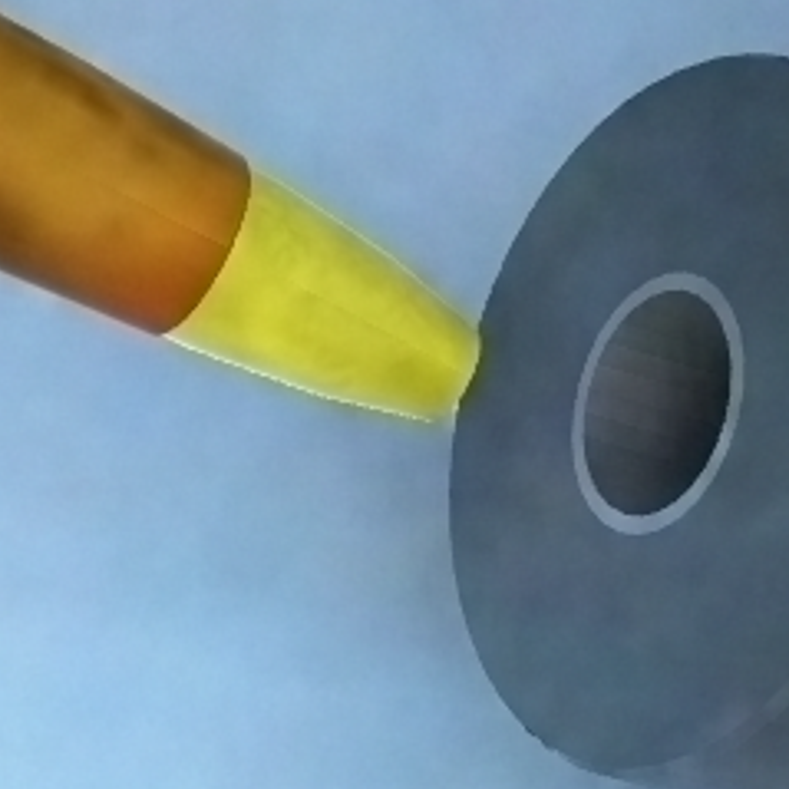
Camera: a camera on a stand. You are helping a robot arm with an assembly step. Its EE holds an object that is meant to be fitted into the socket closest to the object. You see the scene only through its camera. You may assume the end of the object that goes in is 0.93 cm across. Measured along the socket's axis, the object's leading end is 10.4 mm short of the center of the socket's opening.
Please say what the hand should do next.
Tilt the object's back end 10° toward the bottom of the picture and 7° to the near side, pivoting on its leading end. Move the object 2 mm toward the top of the picture. Then push it straight in.
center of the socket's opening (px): (654, 401)
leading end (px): (458, 377)
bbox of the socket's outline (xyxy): [583, 290, 730, 515]
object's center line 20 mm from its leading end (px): (104, 200)
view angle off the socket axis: 56°
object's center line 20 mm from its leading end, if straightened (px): (94, 270)
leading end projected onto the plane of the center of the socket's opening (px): (637, 430)
